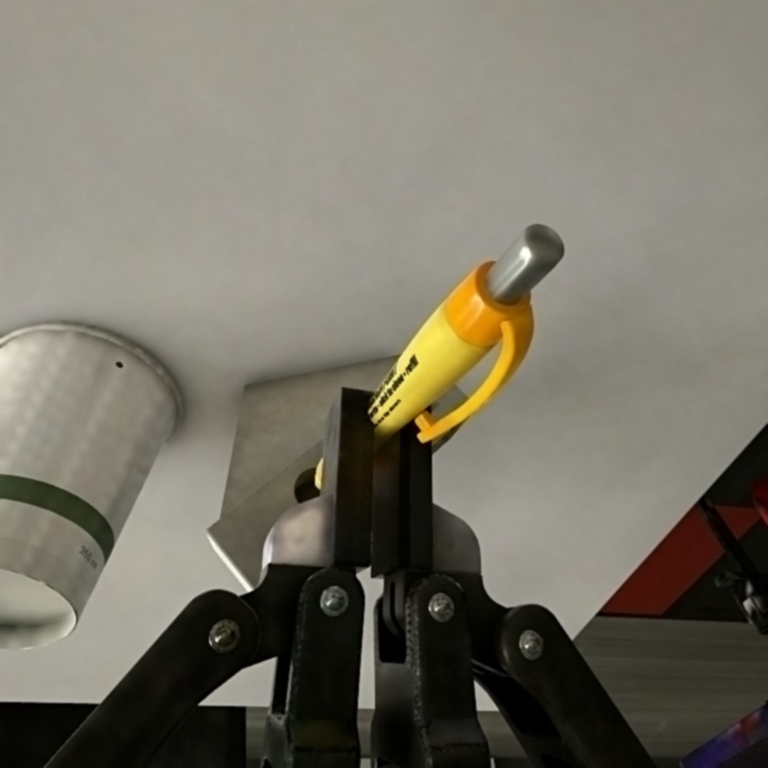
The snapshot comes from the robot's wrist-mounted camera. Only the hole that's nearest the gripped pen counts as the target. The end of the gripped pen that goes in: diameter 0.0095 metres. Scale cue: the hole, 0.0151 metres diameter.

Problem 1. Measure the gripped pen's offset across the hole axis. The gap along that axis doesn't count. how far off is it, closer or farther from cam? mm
farther, 2.0 mm
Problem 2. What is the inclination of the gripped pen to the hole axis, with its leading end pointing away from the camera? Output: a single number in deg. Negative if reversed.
1
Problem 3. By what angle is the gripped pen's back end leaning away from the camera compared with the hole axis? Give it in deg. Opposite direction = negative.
-1
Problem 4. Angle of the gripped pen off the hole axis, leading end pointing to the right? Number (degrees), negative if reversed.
-7
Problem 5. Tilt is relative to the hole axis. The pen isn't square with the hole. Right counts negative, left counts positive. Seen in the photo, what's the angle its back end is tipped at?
-7°
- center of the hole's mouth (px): (316,489)
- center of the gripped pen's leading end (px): (321,483)
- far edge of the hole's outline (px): (323,468)
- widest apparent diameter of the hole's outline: 45 px
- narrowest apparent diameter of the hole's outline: 44 px
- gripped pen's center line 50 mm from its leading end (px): (359,442)
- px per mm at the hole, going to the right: 3.0
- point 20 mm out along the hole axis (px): (322,472)
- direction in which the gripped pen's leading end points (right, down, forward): [-0.29, 0.36, 0.89]
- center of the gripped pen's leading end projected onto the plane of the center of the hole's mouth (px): (321,484)
